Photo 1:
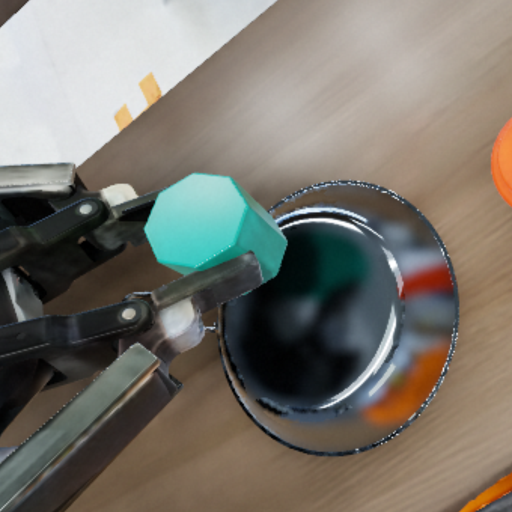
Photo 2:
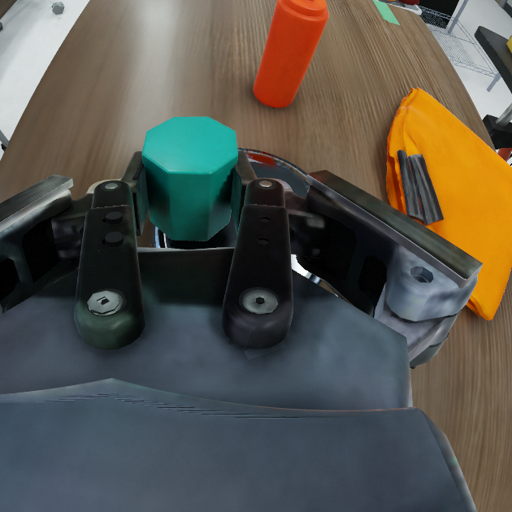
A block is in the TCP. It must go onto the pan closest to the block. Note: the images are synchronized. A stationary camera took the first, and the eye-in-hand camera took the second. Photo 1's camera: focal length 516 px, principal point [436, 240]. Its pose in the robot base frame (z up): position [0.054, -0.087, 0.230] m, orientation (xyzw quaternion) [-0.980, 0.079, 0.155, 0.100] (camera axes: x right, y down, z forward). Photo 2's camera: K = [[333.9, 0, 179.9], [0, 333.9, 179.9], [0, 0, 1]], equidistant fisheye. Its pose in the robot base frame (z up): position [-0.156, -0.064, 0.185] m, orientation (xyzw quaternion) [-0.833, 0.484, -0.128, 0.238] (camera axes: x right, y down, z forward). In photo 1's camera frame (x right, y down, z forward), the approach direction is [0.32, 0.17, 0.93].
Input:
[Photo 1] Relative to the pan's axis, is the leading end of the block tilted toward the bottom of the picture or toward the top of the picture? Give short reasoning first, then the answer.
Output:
Leading end at [243, 252]
30 mm back along its center line: [209, 227]
If it were straight, that would be at [192, 241]
The difference has a component of 15.6 px toward the top of the picture
At about 2.57 px/mm, that's 15.6 / 2.57 = 6.1 mm
Its back end leans asin(6.1 / 30) = 12° that way, so its leading end points toward the bottom of the picture
Answer: down

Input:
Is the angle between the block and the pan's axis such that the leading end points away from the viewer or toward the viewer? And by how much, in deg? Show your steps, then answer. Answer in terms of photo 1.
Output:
Leading end at [243, 252]
30 mm back along its center line: [209, 227]
If it were straight, that would be at [192, 241]
The difference has a component of 11.2 px toward the viewer
At about 2.02 px/mm, that's 11.2 / 2.02 = 5.5 mm
Its back end leans asin(5.5 / 30) = 11° that way, so its leading end points away from the viewer
Answer: away, 11°

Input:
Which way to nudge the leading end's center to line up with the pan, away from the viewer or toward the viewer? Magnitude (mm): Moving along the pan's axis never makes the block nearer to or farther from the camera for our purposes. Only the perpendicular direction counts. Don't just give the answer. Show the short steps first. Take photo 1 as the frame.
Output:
Photo 1: leading end at [243, 252], pan at [302, 310]
Photo 2: leading end at [190, 209], pan at [249, 224]
Let g be the gap along the axis, d the offset away from photo 1's camera, and s the offset downward in photo 1
s ≈ -21.4 mm
In photo 1 it looks 27.9 mm out along the axis: 0.55 g + 0.83 d + 0.07 s = 27.9
In photo 2 it looks -4.1 mm out along the axis: 0.44 g - 0.84 d - 0.33 s = -4.1
Solving: g = 18.7 mm, d = 23.1 mm
Answer: toward, 23.1 mm
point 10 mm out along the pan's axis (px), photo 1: [289, 309]
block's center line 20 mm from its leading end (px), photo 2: [191, 178]
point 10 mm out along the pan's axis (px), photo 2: [252, 216]
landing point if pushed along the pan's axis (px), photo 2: [190, 225]
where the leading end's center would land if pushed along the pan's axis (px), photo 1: [270, 258]

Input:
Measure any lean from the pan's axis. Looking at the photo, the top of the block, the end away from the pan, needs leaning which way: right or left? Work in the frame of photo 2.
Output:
right
